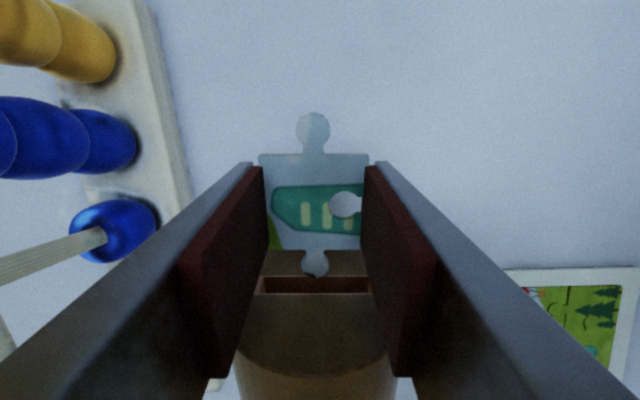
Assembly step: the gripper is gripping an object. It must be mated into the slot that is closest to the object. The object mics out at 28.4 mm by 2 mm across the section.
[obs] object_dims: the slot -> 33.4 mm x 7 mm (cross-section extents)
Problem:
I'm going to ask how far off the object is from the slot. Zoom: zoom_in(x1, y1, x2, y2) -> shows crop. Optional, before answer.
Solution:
zoom_in(170, 50, 440, 320)
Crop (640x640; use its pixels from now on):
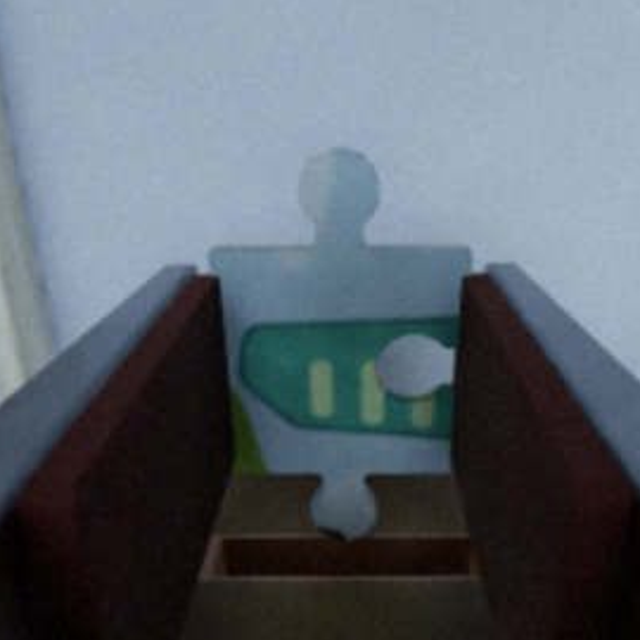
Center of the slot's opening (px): (346, 556)
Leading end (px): (344, 535)
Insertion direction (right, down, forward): [0.01, 0.90, 0.43]
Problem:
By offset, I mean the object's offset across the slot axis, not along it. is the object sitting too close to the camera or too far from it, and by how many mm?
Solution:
too far from the camera, 3.3 mm
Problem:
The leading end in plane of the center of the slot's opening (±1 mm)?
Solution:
Yes
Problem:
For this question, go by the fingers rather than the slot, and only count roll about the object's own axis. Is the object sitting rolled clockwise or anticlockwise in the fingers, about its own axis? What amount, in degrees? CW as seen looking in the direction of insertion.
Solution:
0°
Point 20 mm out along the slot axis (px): (342, 422)
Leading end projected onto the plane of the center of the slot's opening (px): (344, 538)
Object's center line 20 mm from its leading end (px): (342, 401)
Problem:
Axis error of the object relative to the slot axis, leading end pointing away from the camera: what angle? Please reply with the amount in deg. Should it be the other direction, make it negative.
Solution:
-2
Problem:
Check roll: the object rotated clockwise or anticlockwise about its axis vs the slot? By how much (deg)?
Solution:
0°
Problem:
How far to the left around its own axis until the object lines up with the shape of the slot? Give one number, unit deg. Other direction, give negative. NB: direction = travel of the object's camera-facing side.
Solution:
0
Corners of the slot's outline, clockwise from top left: (221, 538), (472, 536), (481, 575), (210, 577)
